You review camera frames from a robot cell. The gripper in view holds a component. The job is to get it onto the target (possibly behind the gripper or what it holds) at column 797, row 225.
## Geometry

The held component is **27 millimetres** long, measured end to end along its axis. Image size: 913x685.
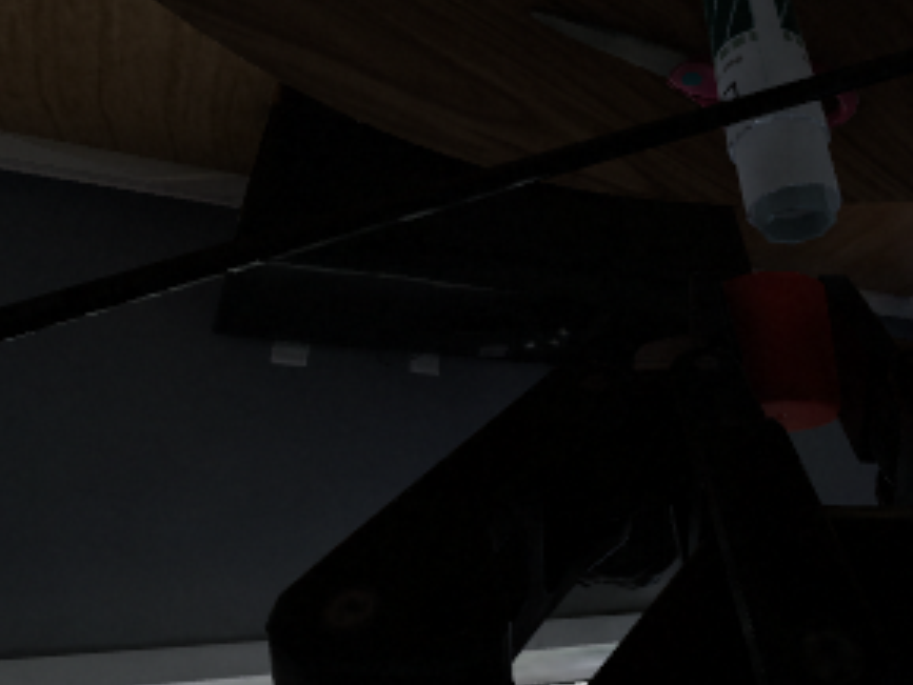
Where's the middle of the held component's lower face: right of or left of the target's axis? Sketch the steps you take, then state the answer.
Leading end at x=767, y=296, target at x=797, y=225
Gap along the axis ≈ 18.2 mm
Pushed straight on, it lands at x=754, y=226
Its miss has a component of 42.2 px left
Scale that way ≈ 4.2 px/mm
Offset = 42.2 / 4.2 = 10.0 mm
So: Left
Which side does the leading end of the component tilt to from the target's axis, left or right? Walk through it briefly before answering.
Leading end at x=767, y=296
20 mm back along its center line: x=777, y=385
If it were straight, that would be at x=784, y=385
The difference has a component of 6.9 px left
At about 4.81 px/mm, that's 6.9 / 4.81 = 1.4 mm
Its tail end leans asin(1.4 / 20) = 4° that way, so its leading end points right
So: Right
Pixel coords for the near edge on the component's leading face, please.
x=760, y=271
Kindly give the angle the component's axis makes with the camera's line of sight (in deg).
66 deg
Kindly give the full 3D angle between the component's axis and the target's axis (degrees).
4 deg
